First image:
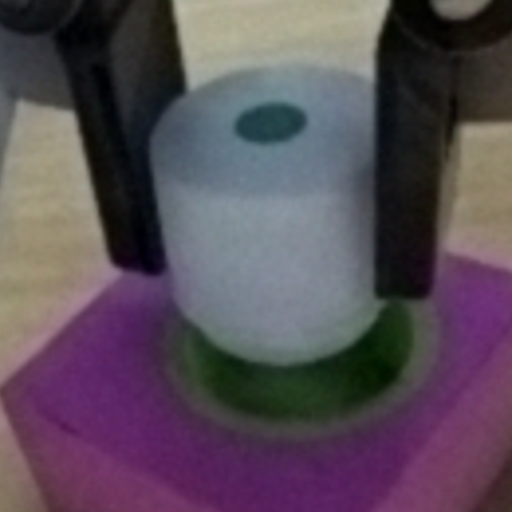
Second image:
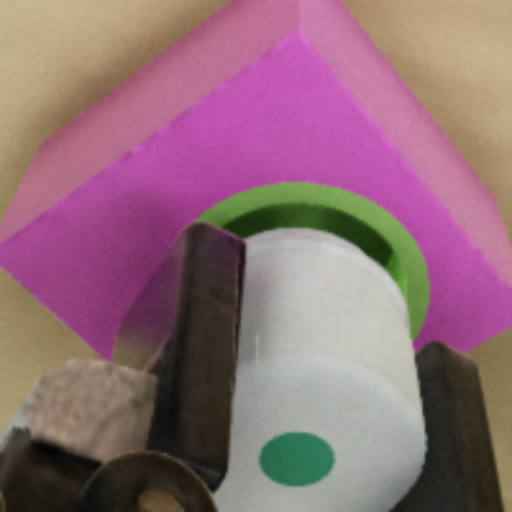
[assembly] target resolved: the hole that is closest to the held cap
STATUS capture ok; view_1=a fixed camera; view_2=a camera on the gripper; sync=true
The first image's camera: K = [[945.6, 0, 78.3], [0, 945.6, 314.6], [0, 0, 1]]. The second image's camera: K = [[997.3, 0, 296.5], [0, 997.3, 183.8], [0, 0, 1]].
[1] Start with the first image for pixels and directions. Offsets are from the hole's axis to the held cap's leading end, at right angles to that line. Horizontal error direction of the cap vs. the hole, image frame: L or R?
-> L
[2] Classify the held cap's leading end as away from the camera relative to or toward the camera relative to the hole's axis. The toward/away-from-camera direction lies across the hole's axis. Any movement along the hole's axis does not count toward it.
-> away
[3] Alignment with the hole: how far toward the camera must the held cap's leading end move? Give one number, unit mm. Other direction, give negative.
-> 2
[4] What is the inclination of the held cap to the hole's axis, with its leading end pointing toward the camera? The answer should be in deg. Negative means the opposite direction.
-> 0.0
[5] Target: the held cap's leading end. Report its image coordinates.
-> (285, 298)
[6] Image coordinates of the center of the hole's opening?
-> (296, 332)
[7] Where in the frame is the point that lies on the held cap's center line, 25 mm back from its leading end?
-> (272, 148)
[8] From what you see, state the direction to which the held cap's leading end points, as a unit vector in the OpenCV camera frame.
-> [0.21, 0.72, 0.66]
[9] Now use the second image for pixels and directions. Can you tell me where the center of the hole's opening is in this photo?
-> (296, 296)
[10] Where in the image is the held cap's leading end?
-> (293, 304)
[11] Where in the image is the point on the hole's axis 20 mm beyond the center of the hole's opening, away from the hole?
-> (295, 392)
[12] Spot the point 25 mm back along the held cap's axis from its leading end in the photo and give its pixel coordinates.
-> (296, 436)
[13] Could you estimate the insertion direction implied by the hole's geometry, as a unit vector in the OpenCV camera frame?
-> [0.01, -0.51, 0.86]
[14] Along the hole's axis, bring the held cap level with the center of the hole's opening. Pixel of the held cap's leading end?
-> (294, 283)
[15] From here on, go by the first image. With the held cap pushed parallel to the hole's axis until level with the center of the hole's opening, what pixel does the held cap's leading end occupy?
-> (287, 323)
